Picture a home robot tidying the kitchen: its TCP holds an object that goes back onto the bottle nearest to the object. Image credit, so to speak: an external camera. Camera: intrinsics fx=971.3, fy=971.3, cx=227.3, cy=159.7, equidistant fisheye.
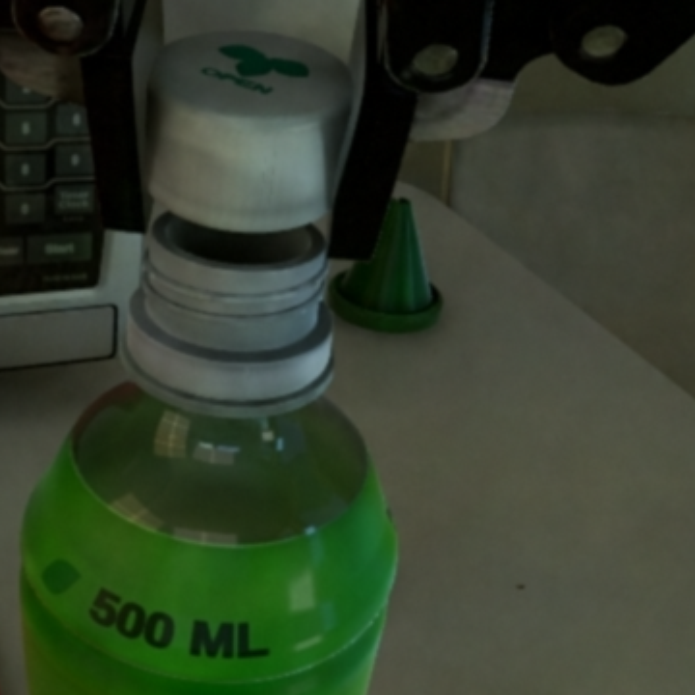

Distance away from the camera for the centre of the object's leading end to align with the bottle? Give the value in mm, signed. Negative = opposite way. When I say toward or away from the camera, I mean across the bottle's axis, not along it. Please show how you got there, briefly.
Leading end at [242, 176], bottle at [238, 232]
Gap along the axis ≈ 7.2 mm
Pushed straight on, it lands at [238, 222]
Its miss has a component of 9.9 px away from the camera
Scale that way ≈ 2.69 px/mm
Offset = 9.9 / 2.69 = 3.7 mm
Answer: -3.7
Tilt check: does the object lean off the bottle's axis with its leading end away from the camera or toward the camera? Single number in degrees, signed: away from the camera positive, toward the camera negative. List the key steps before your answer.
Leading end at [242, 176]
10 mm back along its center line: [247, 115]
If it were straight, that would be at [248, 110]
The difference has a component of 4.1 px toward the camera
At about 2.0 px/mm, that's 4.1 / 2.0 = 2.0 mm
Its upper end leans asin(2.0 / 10) = 12° that way, so its leading end points away from the camera
Answer: 12
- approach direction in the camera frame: [-0.08, 0.94, 0.33]
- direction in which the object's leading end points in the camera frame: [-0.07, 0.85, 0.52]
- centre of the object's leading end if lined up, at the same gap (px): [243, 185]
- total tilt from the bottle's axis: 12 degrees
